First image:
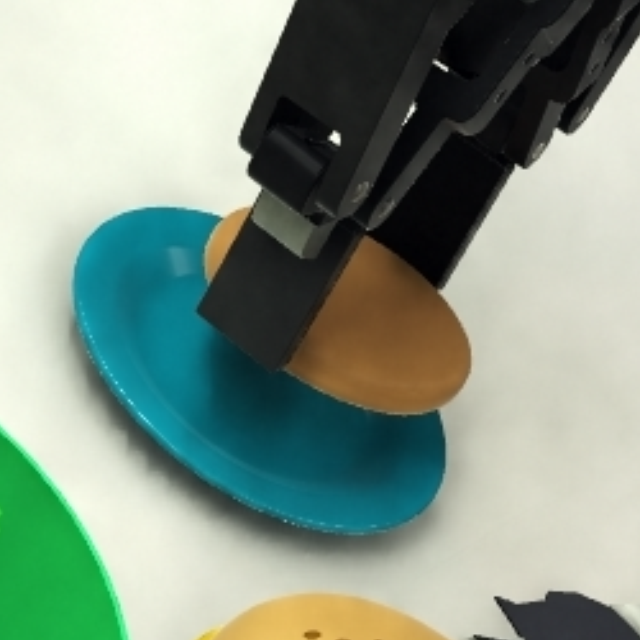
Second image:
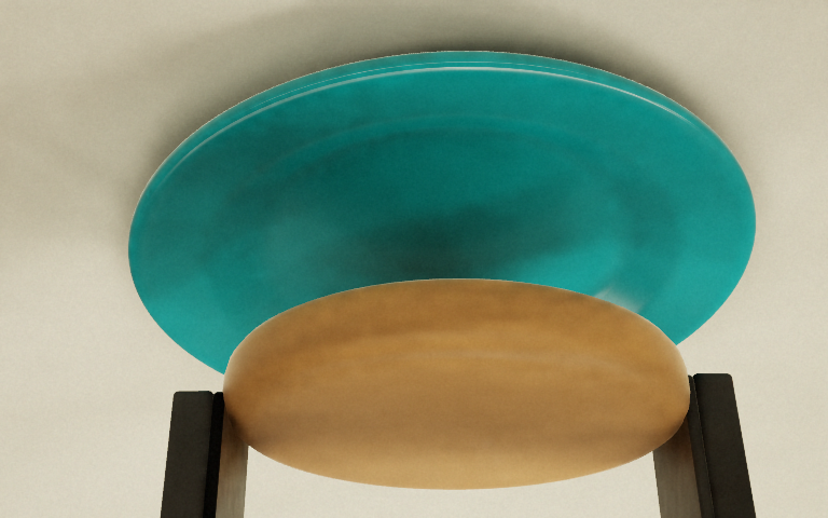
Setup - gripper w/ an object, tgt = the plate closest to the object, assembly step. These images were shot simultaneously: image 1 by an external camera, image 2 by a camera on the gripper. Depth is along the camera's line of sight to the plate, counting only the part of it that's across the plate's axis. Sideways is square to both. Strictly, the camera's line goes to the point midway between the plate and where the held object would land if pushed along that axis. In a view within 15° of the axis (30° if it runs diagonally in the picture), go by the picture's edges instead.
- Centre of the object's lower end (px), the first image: [328, 322]
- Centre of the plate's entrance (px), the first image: [266, 357]
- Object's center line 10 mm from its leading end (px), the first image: [349, 289]
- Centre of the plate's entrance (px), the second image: [444, 289]
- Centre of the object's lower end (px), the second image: [453, 371]
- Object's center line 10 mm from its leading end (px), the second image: [454, 437]
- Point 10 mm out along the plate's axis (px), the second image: [447, 341]
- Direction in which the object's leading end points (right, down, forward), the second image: [0.01, -0.88, 0.48]
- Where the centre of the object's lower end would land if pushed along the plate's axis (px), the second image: [446, 267]
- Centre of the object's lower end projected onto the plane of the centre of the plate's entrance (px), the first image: [285, 377]
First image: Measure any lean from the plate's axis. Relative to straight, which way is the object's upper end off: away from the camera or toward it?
Its upper end is off away from the camera.
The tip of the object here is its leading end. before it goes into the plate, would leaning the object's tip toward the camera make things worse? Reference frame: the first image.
yes
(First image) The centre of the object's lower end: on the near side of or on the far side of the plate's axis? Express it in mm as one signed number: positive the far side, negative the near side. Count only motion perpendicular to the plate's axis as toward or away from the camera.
-1.7
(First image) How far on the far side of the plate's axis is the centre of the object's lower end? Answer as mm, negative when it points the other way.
-1.7
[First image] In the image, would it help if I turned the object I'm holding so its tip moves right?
No
